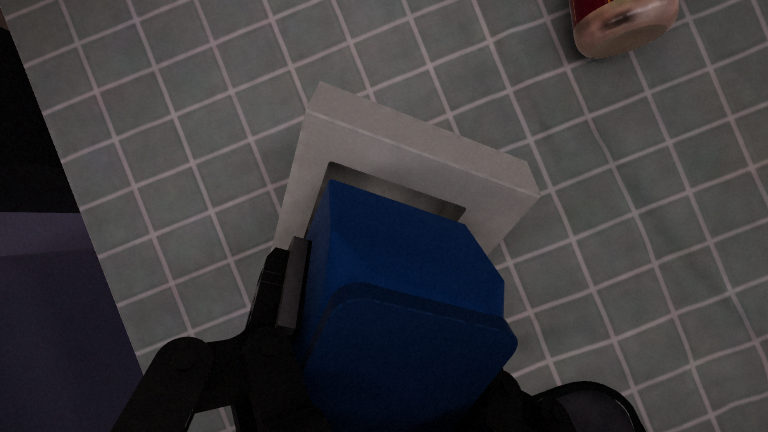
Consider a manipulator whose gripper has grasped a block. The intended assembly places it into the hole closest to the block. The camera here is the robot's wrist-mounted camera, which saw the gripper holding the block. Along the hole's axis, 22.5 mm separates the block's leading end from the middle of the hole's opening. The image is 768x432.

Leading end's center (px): (372, 262)
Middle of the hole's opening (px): (375, 233)
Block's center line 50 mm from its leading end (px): (392, 357)
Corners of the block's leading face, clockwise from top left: (329, 177), (467, 224), (405, 326), (280, 299)
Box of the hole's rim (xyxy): [297, 160, 467, 286]
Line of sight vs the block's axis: 37.1°
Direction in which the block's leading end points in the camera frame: [-0.15, -0.48, 0.86]
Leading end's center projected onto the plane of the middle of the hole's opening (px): (376, 226)
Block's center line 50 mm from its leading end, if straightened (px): (360, 378)

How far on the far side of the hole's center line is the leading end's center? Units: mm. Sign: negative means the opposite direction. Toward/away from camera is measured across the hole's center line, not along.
-4.6

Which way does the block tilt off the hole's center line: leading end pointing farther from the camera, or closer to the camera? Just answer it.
Farther

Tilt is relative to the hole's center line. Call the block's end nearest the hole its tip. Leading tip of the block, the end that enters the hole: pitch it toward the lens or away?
Toward the lens

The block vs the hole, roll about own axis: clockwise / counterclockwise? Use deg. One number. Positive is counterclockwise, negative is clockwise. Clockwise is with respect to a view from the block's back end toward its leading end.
-3.7
